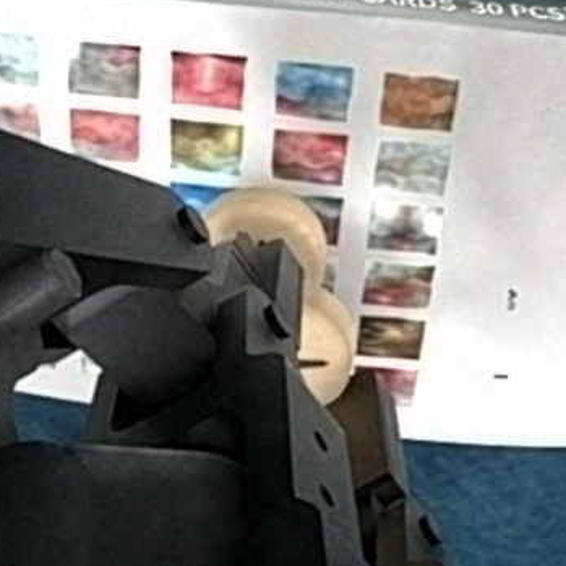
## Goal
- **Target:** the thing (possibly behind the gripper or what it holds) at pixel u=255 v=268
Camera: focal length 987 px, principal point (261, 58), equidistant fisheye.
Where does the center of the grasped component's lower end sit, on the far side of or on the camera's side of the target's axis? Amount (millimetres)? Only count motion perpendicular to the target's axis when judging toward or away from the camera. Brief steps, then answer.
Leading end at (288, 334), target at (255, 268)
Gap along the axis ≈ 6.6 mm
Pushed straight on, it lands at (289, 313)
Its miss has a component of 40.7 px away from the camera
Scale that way ≈ 4.38 px/mm
Offset = 40.7 / 4.38 = 9.3 mm
Final answer: far side, 9.3 mm
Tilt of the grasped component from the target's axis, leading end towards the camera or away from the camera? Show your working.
If it were straight, the grasped component would be seen about 37° from end-on
It's seen about 31° from end-on
Its back end leans 37 - 31 = 6° towards the camera, so its leading end points away from the camera
Final answer: away
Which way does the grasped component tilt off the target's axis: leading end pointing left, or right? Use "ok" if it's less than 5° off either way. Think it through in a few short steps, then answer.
Leading end at (288, 334)
10 mm back along its center line: (277, 362)
If it were straight, that would be at (284, 368)
The difference has a component of 8.2 px left
At about 5.75 px/mm, that's 8.2 / 5.75 = 1.4 mm
Its back end leans asin(1.4 / 10) = 8° that way, so its leading end points right
Final answer: right
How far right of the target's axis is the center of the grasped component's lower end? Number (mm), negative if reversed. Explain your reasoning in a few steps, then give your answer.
Leading end at (288, 334), target at (255, 268)
Gap along the axis ≈ 6.6 mm
Pushed straight on, it lands at (289, 313)
Its miss has a component of 38.9 px right
Scale that way ≈ 5.38 px/mm
Offset = 38.9 / 5.38 = 7.2 mm
Final answer: 7.2
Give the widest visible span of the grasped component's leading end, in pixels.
138 px
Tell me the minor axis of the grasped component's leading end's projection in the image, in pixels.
117 px
